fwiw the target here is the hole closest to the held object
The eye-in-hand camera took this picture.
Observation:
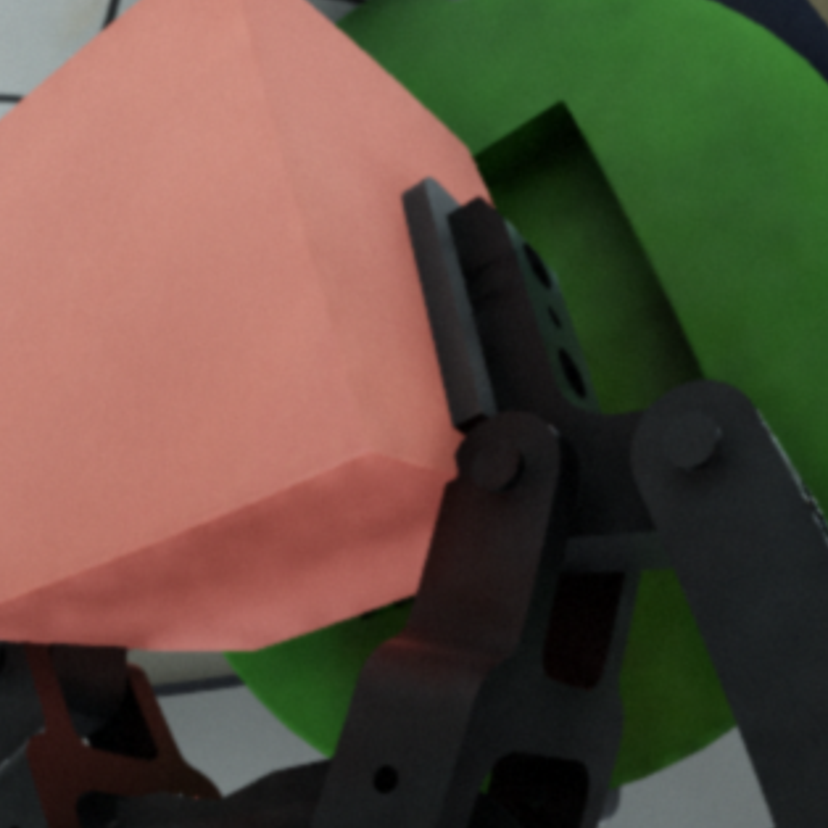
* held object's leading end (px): (367, 401)
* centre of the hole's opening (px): (471, 357)
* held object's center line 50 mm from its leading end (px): (163, 328)
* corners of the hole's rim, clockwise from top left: (275, 284), (564, 95), (738, 453), (362, 621)
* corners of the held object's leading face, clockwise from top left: (190, 316), (472, 143), (617, 515), (256, 651)
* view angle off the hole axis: 31°
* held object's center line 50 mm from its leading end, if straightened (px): (156, 329)
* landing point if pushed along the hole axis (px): (409, 415)
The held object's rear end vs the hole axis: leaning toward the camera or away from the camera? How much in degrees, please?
toward, 1°
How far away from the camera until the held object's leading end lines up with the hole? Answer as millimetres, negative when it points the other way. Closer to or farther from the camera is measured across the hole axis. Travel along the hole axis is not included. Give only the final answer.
-7.9
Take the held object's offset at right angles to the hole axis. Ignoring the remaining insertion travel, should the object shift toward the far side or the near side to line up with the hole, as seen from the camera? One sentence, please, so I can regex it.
It should shift toward the near side.
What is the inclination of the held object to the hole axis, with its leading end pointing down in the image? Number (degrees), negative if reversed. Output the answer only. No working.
+1
